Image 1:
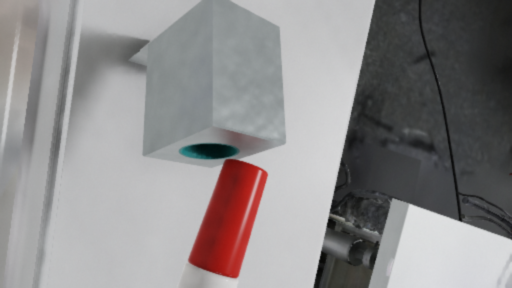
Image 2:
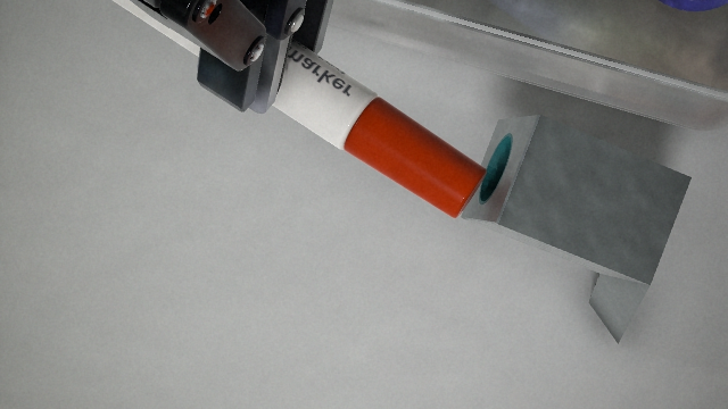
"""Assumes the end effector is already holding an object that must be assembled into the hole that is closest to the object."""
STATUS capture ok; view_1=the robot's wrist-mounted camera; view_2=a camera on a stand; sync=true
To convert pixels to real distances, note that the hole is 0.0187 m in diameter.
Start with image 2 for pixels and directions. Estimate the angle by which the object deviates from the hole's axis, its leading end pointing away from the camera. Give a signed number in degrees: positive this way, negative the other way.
-17
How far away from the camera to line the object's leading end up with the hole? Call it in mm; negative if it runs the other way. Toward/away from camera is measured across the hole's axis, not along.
8.9
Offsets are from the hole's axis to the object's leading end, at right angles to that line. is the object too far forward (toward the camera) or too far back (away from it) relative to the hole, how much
too far forward, 8.9 mm
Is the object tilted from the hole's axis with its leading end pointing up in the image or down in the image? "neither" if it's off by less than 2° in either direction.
Down
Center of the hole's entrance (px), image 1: (209, 151)
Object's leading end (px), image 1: (246, 166)
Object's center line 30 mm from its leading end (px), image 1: (217, 254)
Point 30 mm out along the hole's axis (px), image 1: (209, 242)
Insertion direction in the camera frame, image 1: [-0.03, -0.96, 0.29]
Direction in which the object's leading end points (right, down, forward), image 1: [0.30, -0.92, 0.23]
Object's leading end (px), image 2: (471, 195)
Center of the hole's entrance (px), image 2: (495, 168)
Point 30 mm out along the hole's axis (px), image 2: (392, 127)
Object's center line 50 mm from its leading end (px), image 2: (313, 91)
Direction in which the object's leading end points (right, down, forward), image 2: [0.83, 0.55, -0.12]
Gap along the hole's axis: 5.3 mm
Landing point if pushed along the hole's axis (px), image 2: (490, 202)
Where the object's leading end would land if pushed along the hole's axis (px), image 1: (246, 151)
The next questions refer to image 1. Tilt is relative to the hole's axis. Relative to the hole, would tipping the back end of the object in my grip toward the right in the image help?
Yes
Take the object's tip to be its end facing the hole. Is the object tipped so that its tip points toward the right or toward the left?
Its tip points toward the right.
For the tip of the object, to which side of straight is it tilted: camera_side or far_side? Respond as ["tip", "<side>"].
["tip", "camera_side"]
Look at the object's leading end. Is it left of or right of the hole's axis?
Right
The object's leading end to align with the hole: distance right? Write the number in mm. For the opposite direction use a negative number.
-12.5
